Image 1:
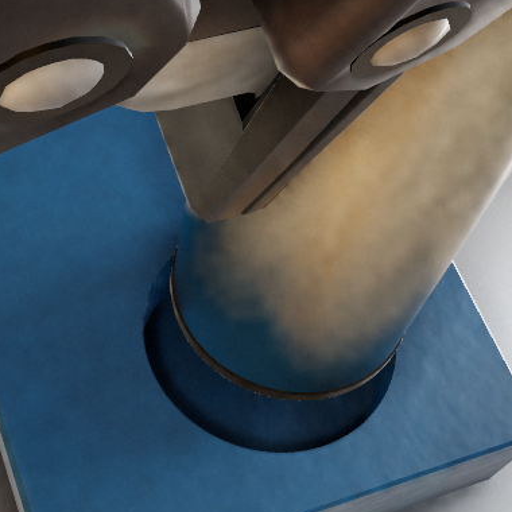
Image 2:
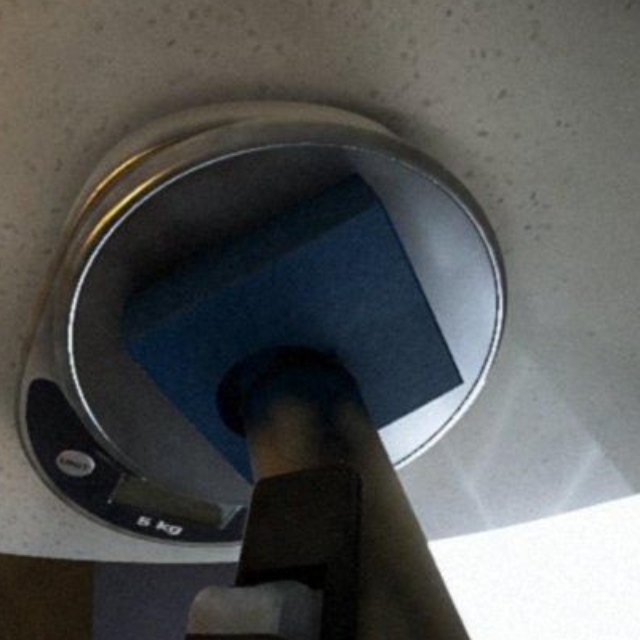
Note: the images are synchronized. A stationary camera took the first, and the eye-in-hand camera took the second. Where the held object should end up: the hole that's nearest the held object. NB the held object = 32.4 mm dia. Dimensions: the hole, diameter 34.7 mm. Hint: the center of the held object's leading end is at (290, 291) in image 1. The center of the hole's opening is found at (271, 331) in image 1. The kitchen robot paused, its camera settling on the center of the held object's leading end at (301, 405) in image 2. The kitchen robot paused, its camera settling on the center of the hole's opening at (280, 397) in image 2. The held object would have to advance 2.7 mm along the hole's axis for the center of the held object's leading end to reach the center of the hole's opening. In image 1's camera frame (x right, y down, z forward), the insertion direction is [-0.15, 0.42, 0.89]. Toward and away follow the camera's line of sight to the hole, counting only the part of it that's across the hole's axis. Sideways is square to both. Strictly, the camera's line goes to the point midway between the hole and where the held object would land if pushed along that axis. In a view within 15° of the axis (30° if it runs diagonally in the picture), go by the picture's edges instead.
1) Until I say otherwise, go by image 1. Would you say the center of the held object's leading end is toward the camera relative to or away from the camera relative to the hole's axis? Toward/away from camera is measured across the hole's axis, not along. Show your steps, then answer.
Image 1: leading end at (290, 291), hole at (271, 331)
Image 2: leading end at (301, 405), hole at (280, 397)
Let g be the gap along the axis, d the offset away from image 1's camera, and s the offset to the right in image 1
s ≈ 0.2 mm
In image 1 it looks 6.0 mm out along the axis: 0.49 g + 0.87 d = 6.0
In image 2 it looks 4.8 mm across the axis (right is positive): 0.91 d - 0.41 s = 4.8
Solving: g = 2.7 mm, d = 5.4 mm
So: away
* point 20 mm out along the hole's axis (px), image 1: (304, 252)
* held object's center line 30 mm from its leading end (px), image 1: (345, 150)
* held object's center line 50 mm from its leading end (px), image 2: (350, 559)
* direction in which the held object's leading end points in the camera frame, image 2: [-0.21, -0.41, 0.89]
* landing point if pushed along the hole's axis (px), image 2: (299, 399)
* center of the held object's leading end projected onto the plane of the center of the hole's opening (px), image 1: (286, 300)
